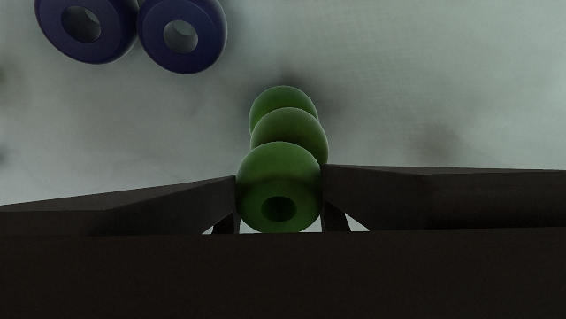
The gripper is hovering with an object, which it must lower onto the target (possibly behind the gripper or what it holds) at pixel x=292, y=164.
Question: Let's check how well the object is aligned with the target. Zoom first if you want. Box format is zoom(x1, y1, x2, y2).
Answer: zoom(190, 90, 360, 260)
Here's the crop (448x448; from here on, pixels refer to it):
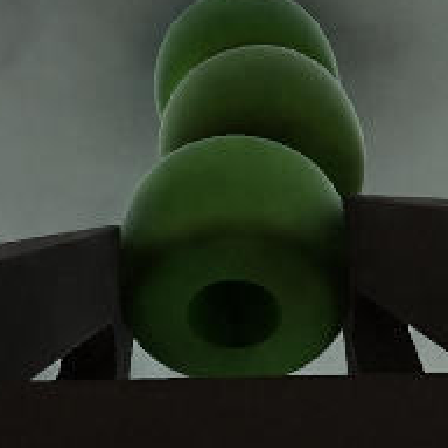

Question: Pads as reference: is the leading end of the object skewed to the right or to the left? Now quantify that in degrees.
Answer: 1° right

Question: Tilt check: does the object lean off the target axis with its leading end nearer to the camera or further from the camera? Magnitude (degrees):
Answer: 2° further

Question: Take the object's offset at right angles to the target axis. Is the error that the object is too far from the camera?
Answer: No

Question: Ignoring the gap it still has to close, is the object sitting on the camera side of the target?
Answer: Yes

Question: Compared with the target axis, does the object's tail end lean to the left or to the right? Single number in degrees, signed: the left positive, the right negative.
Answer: 6

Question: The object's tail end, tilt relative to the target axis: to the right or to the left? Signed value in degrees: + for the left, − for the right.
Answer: 6

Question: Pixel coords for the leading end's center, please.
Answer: [236, 213]

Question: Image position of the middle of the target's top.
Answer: [268, 195]

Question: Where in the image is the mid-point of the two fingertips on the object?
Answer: [235, 260]

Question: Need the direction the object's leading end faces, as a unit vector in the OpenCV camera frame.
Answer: [0.01, -0.60, 0.80]

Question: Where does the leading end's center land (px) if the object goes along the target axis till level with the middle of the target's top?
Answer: [233, 195]
